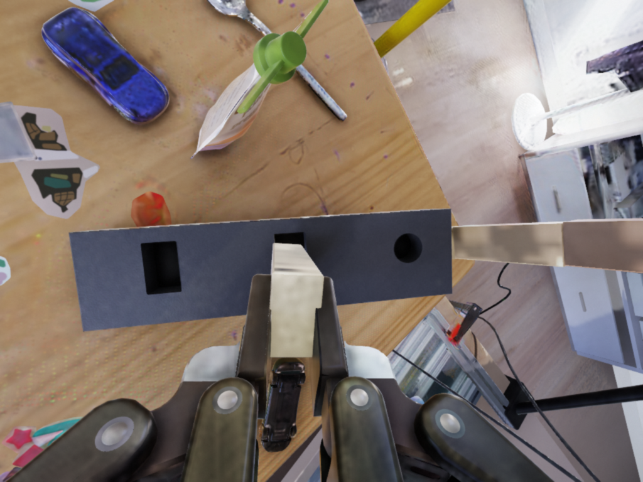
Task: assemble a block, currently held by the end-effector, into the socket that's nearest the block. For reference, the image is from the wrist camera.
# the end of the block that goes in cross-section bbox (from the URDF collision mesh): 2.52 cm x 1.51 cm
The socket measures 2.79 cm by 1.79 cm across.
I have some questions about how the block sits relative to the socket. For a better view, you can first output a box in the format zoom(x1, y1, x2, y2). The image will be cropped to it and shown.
zoom(210, 200, 370, 360)
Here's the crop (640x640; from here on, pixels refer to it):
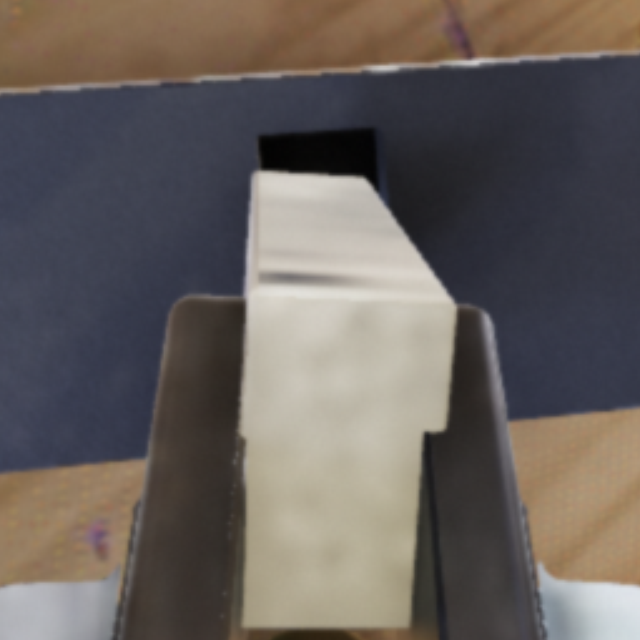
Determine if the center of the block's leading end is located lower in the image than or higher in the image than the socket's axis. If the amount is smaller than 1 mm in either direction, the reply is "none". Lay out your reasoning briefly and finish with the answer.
Leading end at x=303, y=266, socket at x=327, y=229
Gap along the axis ≈ 10.9 mm
Pushed straight in, it lands at x=301, y=253
Its miss has a component of 23.2 px down in the image
Scale that way ≈ 6.99 px/mm
Offset = 23.2 / 6.99 = 3.3 mm
=> Lower
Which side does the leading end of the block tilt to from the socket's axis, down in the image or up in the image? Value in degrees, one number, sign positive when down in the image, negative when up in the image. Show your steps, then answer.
Leading end at x=303, y=266
50 mm back along its center line: x=325, y=376
If it were straight, that would be at x=318, y=363
The difference has a component of 12.8 px down in the image
At about 10.59 px/mm, that's 12.8 / 10.59 = 1.2 mm
Its tail end leans asin(1.2 / 50) = 1° that way, so its leading end points up in the image
=> -1
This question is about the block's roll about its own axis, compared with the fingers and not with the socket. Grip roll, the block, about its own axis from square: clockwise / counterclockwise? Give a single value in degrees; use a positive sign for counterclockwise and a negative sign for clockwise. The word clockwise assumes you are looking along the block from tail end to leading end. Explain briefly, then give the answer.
Across its leading end, its midline runs from x=246, y=263 to x=360, y=269
Square in the fingers, that would run from x=246, y=265 to x=360, y=268
So it's rolled about 1° clockwise
=> -1
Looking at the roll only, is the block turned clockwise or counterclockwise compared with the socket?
Clockwise
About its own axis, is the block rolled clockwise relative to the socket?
Yes
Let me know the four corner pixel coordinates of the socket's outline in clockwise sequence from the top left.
x=256, y=135, x=383, y=126, x=395, y=320, x=270, y=331
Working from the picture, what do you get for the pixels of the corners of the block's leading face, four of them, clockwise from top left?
x=252, y=169, x=367, y=177, x=353, y=360, x=240, y=356
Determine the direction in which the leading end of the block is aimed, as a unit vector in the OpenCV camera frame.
[-0.16, -0.12, 0.98]
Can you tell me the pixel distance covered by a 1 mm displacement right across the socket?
7.1
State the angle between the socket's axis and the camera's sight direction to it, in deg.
9°
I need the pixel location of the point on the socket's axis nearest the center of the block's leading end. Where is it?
x=330, y=241
